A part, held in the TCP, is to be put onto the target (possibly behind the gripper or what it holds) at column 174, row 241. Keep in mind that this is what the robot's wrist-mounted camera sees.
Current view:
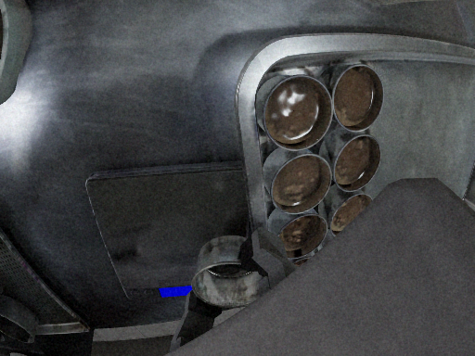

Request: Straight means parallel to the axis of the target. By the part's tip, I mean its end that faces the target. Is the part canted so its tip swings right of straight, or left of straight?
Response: Right

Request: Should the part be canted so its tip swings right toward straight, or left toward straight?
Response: Left

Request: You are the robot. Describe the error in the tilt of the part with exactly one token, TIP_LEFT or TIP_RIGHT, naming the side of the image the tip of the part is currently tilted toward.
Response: TIP_RIGHT

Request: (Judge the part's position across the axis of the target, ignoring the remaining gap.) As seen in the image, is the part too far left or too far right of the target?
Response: Too far right

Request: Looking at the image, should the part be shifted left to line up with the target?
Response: Yes
